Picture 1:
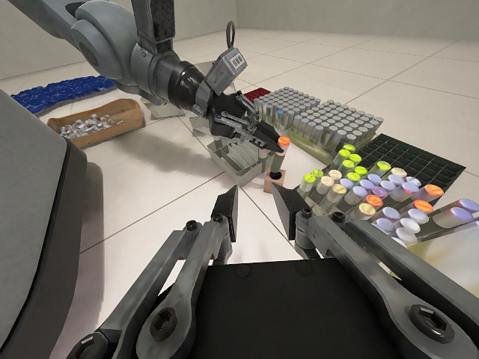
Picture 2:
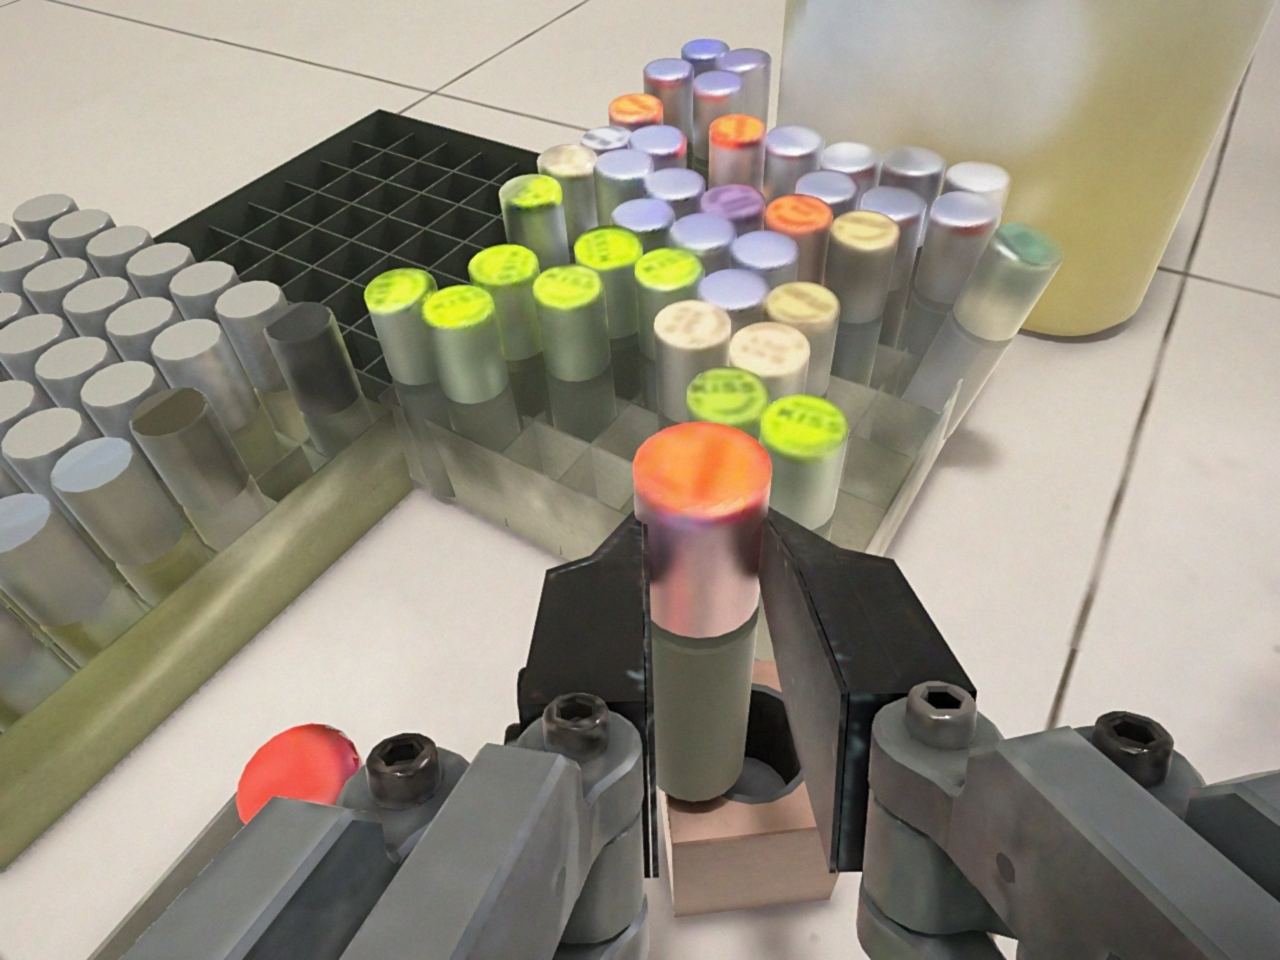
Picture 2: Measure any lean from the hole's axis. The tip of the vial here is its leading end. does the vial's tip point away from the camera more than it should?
no

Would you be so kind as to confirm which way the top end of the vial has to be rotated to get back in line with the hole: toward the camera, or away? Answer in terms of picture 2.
Toward

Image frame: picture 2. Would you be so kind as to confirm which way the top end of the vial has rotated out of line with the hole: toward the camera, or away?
Away

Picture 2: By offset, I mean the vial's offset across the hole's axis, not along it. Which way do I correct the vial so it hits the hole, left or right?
right

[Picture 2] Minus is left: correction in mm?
11 mm

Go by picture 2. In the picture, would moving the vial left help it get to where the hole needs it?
No

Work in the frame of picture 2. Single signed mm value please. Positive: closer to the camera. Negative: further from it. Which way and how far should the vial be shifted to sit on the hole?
-7
